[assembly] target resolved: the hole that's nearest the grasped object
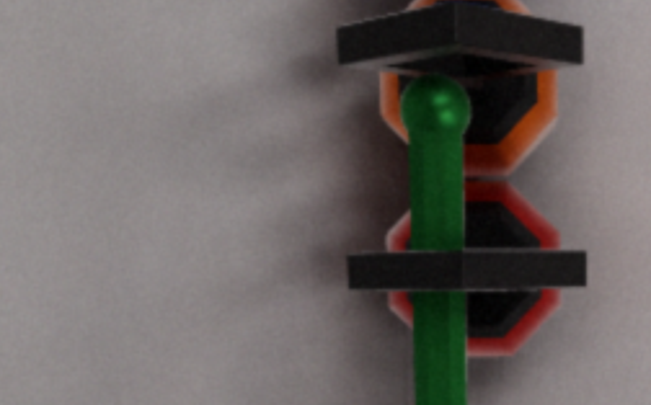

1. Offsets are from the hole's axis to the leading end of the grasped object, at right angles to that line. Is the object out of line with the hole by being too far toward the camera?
Yes
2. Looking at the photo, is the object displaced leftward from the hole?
Yes
